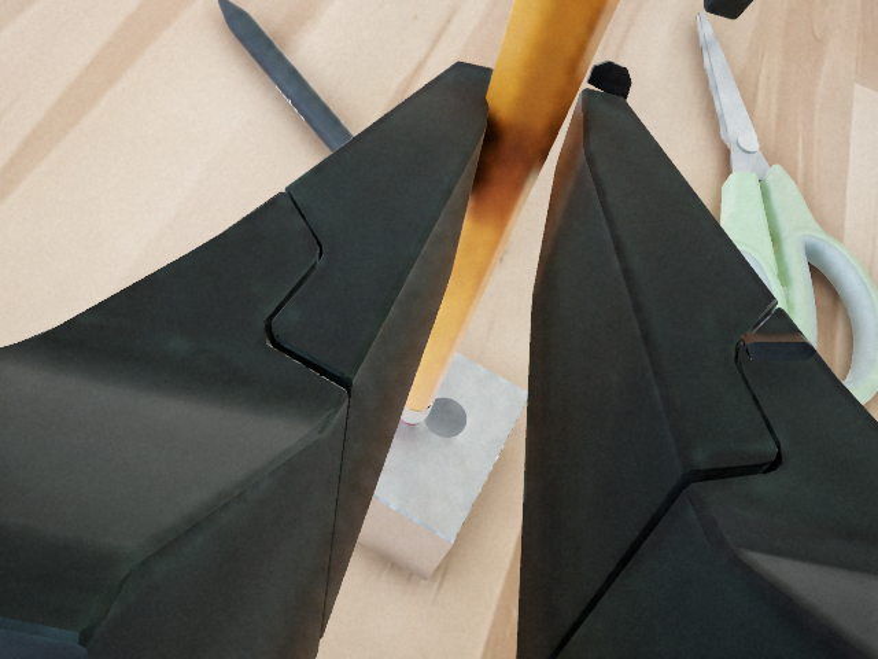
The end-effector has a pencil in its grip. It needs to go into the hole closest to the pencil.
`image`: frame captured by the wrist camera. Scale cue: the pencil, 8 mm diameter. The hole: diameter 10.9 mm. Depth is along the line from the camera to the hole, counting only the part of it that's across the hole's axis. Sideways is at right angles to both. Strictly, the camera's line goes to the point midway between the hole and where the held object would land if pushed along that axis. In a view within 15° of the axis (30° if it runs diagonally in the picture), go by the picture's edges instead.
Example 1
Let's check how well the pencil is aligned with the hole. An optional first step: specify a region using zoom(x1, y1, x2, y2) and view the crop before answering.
zoom(310, 290, 530, 510)
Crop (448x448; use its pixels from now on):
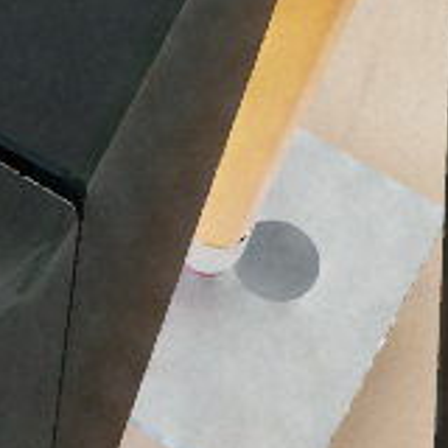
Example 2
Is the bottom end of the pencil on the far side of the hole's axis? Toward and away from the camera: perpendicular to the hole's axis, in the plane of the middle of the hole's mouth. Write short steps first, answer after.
Leading end at (206, 251), hole at (276, 260)
Gap along the axis ≈ 3.3 mm
Pushed straight in, it lands at (201, 263)
Its miss has a component of 33.6 px to the near side
Scale that way ≈ 7.34 px/mm
Offset = 33.6 / 7.34 = 4.6 mm
=> no
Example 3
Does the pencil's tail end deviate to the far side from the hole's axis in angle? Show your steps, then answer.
If it were straight, the pencil would be seen about 28° from end-on
It's seen about 13° from end-on
Its tail end leans 28 - 13 = 15° to the near side, so its leading end points to the far side
=> no
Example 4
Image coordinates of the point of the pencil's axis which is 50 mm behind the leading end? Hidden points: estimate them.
(251, 130)
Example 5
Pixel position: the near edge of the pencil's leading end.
(194, 276)
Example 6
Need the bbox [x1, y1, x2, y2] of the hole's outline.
[232, 220, 320, 301]
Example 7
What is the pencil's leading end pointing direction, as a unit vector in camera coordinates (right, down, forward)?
[-0.11, 0.31, 0.94]
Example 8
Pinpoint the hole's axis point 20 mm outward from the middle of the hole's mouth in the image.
(314, 182)
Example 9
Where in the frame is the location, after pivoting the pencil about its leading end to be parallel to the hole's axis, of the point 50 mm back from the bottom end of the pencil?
(301, 16)
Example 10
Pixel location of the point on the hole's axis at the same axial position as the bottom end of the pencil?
(282, 248)
